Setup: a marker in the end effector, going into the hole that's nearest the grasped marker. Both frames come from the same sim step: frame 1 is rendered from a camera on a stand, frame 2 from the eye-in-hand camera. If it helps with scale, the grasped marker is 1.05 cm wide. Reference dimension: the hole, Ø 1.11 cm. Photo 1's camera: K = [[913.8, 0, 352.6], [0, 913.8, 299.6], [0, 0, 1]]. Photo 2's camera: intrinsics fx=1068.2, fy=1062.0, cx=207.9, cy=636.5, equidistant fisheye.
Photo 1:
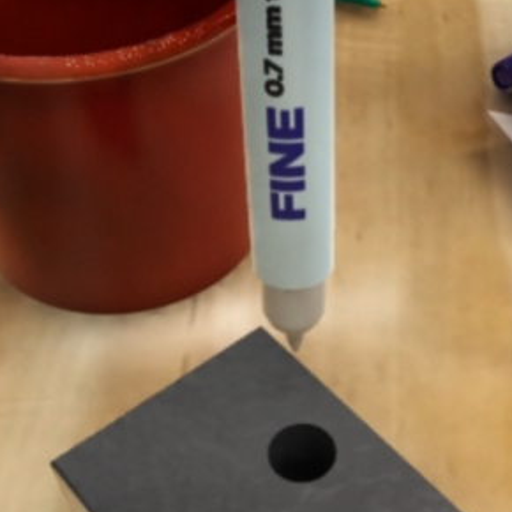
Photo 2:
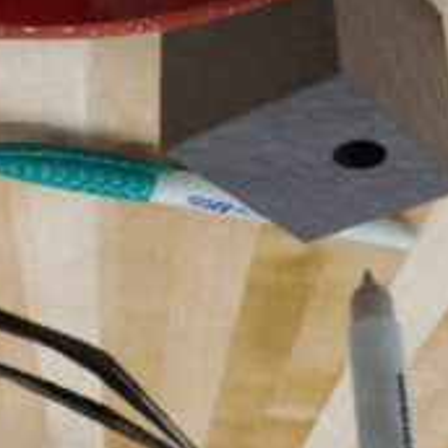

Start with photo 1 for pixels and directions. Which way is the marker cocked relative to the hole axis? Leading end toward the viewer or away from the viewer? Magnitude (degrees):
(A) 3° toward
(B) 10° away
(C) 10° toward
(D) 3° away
C
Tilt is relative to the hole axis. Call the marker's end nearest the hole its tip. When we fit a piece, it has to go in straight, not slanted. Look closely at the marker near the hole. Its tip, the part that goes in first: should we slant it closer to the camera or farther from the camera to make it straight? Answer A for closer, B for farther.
B
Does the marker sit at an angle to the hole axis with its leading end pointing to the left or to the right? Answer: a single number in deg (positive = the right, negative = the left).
-1
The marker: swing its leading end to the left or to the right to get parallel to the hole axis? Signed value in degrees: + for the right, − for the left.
1
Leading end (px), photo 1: [295, 350]
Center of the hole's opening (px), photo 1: [302, 452]
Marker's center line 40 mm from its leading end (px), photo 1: [287, 82]
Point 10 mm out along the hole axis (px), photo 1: [300, 417]
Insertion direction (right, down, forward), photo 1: [-0.02, 0.66, 0.75]
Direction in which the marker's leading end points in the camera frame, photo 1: [-0.02, 0.78, 0.62]
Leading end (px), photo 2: [367, 270]
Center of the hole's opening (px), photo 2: [359, 155]
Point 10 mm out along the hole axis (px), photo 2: [363, 195]
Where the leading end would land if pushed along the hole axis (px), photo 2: [358, 155]
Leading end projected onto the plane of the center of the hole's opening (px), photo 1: [300, 453]
